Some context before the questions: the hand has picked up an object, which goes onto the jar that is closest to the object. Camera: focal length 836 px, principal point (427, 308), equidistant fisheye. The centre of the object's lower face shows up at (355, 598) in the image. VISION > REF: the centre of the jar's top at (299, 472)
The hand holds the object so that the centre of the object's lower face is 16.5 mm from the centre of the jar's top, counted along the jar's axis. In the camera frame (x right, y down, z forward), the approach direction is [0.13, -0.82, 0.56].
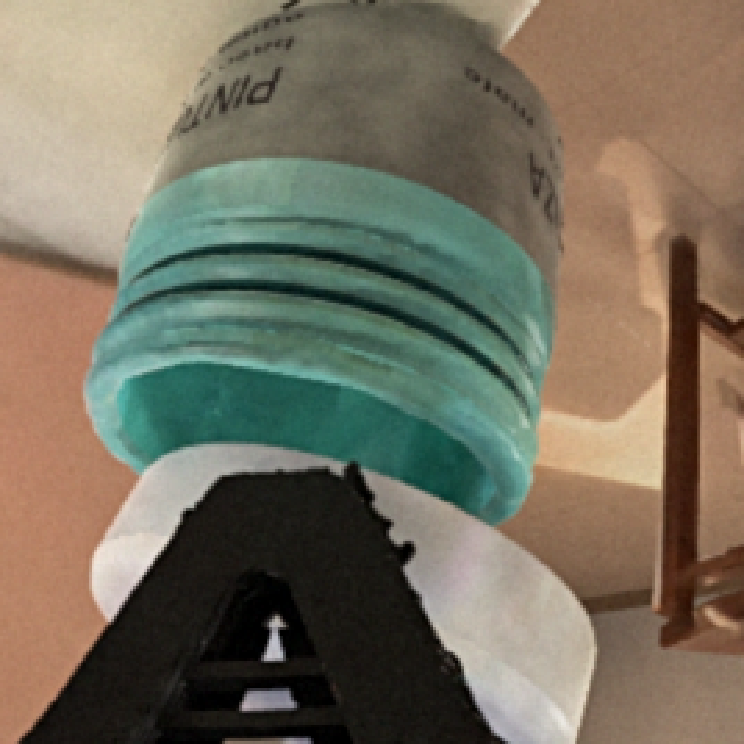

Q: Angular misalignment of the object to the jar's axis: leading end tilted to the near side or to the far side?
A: Far side
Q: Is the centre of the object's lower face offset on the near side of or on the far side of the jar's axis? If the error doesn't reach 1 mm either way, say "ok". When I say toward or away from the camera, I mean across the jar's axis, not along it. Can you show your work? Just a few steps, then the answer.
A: Leading end at (355, 598), jar at (299, 472)
Gap along the axis ≈ 16.5 mm
Pushed straight on, it lands at (374, 493)
Its miss has a component of 5.5 px to the far side
Scale that way ≈ 2.38 px/mm
Offset = 5.5 / 2.38 = 2.3 mm
So: Far side
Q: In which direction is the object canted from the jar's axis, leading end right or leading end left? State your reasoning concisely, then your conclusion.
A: Leading end at (355, 598)
10 mm back along its center line: (330, 659)
If it were straight, that would be at (343, 666)
The difference has a component of 15.0 px left
At about 7.29 px/mm, that's 15.0 / 7.29 = 2.1 mm
Its tail end leans asin(2.1 / 10) = 12° that way, so its leading end points right
So: Right
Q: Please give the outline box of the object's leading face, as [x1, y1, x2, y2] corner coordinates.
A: [138, 442, 595, 701]
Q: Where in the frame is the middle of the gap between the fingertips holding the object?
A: (348, 619)
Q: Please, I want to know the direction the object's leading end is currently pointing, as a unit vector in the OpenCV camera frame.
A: [0.30, -0.66, 0.69]
